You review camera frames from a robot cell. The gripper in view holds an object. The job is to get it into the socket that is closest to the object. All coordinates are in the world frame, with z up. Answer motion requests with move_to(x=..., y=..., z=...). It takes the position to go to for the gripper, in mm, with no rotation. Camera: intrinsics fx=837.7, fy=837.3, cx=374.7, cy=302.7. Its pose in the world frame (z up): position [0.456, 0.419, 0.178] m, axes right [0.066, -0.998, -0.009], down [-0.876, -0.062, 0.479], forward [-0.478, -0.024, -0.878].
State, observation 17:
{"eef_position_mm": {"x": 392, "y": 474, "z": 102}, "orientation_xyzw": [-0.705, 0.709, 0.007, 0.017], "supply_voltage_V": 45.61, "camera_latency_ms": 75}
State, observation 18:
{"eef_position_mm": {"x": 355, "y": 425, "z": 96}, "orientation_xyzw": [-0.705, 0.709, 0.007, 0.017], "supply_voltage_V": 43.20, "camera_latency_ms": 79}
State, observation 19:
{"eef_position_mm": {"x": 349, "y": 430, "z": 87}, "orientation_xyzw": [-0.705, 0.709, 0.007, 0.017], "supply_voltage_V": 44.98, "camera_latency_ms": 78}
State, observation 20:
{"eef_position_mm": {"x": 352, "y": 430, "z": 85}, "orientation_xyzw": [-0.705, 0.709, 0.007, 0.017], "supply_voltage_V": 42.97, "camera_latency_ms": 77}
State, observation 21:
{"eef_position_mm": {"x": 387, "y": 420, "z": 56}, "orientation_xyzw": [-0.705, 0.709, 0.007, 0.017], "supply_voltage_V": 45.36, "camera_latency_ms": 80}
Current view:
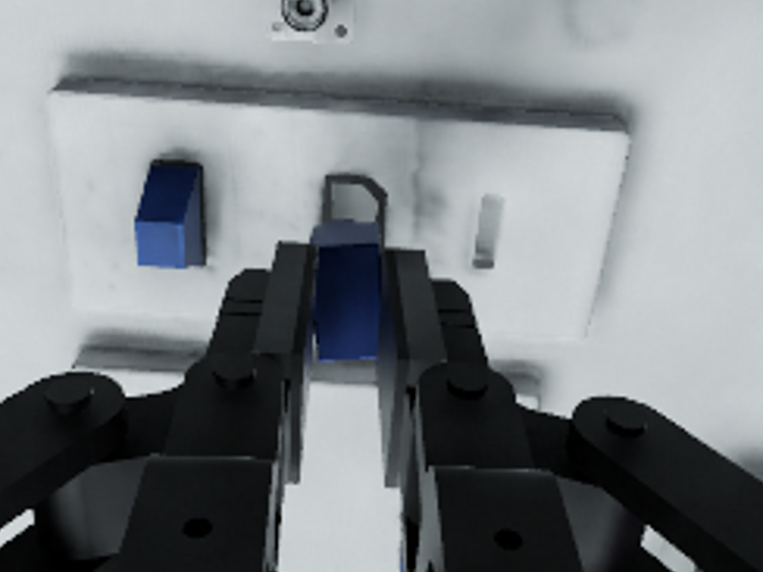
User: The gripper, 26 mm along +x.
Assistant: move_to(x=413, y=420, z=56)
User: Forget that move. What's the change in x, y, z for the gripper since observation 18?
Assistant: {"x": 32, "y": -5, "z": -40}
